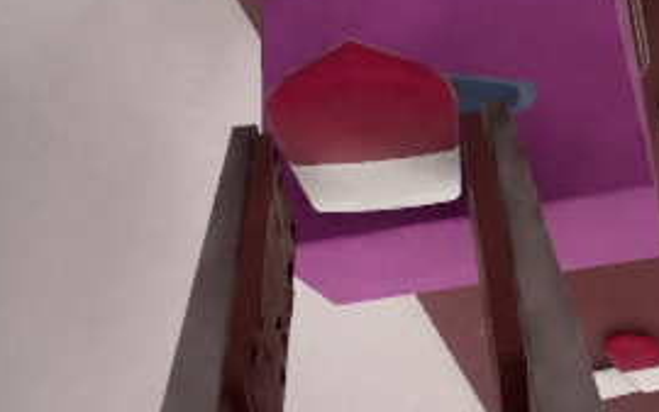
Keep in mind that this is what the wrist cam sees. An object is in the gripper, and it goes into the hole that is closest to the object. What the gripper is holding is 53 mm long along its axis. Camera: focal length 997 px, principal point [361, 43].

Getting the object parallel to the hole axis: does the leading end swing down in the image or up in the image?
down
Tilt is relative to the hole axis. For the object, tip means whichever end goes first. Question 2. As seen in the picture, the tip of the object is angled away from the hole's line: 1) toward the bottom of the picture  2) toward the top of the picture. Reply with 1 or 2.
2
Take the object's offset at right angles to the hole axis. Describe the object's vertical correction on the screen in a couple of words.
Move it up
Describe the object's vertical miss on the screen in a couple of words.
Too far down
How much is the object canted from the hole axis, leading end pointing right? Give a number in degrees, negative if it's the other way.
-12
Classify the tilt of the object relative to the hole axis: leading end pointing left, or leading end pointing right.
left
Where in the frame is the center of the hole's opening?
[437, 101]
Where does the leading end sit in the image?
[386, 195]
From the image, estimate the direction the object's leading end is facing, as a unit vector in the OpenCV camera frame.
[0.11, 0.44, 0.89]
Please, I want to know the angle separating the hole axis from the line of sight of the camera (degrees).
29 deg
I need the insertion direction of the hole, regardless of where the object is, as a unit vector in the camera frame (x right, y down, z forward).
[0.32, 0.46, 0.83]
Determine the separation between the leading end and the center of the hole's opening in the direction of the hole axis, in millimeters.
6 mm
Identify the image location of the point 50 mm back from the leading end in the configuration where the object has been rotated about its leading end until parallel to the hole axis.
[264, 58]
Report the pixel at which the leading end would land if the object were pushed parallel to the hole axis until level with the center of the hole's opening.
[396, 206]
